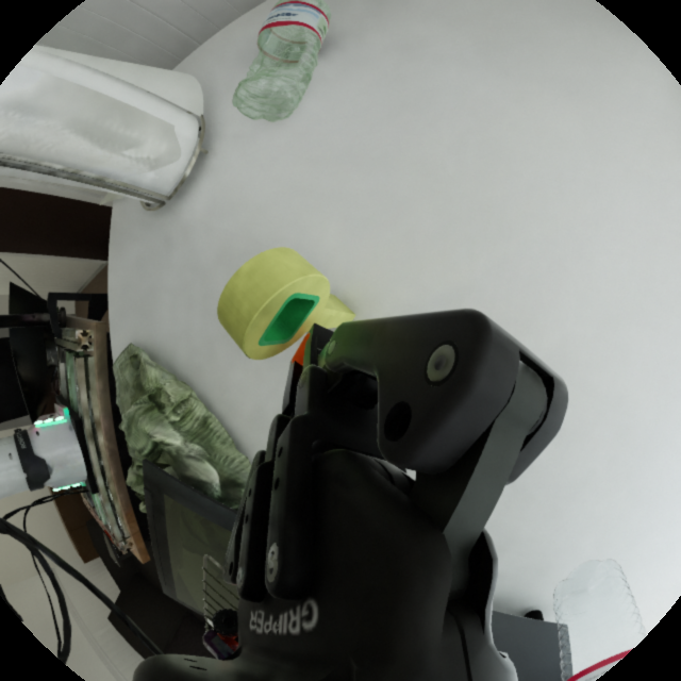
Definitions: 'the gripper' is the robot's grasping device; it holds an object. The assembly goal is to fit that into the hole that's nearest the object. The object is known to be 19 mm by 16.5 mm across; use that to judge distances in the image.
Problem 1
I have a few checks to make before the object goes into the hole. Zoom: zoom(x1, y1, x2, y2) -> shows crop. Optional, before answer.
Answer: zoom(230, 270, 350, 390)
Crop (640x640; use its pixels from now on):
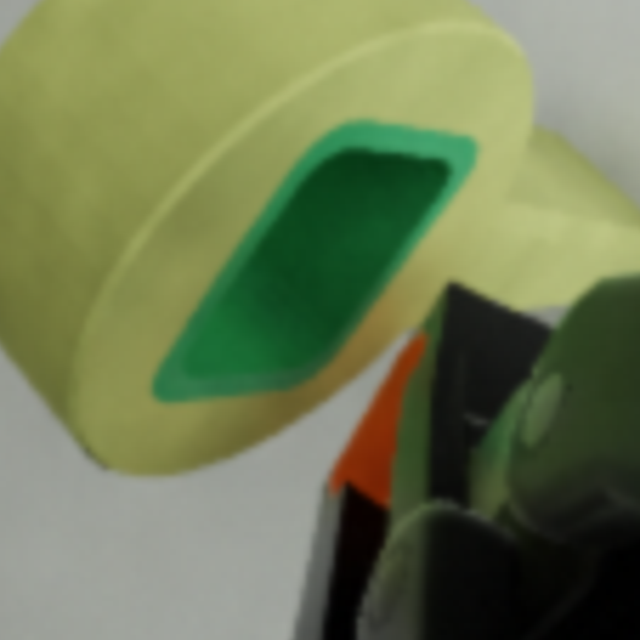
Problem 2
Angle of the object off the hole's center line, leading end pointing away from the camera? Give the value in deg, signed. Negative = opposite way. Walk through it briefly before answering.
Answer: If it were straight, the object would be seen about 70° from end-on
It's seen about 81° from end-on
Its back end leans 81 - 70 = 11° away from the camera, so its leading end points toward the camera
So: -11
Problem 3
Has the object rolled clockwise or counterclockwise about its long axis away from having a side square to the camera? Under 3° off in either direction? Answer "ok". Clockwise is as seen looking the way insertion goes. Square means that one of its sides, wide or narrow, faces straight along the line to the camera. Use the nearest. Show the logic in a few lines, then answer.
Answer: Across its leading end, its midline runs from (349, 461) to (437, 309)
Square to the camera, that would run from (333, 470) to (451, 304)
So it's rolled about 30° counterclockwise
So: Counterclockwise
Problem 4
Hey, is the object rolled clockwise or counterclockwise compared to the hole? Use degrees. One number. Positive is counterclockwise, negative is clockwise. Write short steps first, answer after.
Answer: Across its leading end, its midline runs from (349, 461) to (437, 309)
Matched to the hole, that would run from (343, 465) to (442, 305)
So it's rolled about 8° counterclockwise
So: 8
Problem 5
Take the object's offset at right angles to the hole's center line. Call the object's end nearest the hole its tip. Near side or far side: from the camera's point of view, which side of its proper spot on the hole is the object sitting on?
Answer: Far side
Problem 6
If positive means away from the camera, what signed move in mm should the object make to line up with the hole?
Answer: -12.4 mm
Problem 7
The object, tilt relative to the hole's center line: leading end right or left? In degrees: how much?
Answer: Left, 10°
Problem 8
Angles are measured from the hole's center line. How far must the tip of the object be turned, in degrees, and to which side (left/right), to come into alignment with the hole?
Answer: 10 degrees, right
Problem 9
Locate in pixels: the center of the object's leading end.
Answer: (391, 387)
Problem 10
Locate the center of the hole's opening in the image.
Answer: (319, 267)
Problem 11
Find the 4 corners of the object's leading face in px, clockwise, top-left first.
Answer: (402, 336), (470, 284), (383, 431), (311, 494)
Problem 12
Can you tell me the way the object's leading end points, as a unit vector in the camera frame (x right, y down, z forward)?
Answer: [-0.82, -0.57, 0.06]
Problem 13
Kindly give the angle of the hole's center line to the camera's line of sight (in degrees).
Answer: 65°
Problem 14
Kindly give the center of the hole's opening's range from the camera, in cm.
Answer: 13.0 cm
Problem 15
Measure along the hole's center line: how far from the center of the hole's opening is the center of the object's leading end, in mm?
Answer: 7.5 mm
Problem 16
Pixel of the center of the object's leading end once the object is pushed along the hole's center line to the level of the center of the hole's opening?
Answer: (338, 331)
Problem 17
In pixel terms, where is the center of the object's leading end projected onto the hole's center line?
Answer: (377, 327)
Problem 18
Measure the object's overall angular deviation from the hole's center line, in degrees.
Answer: 15°
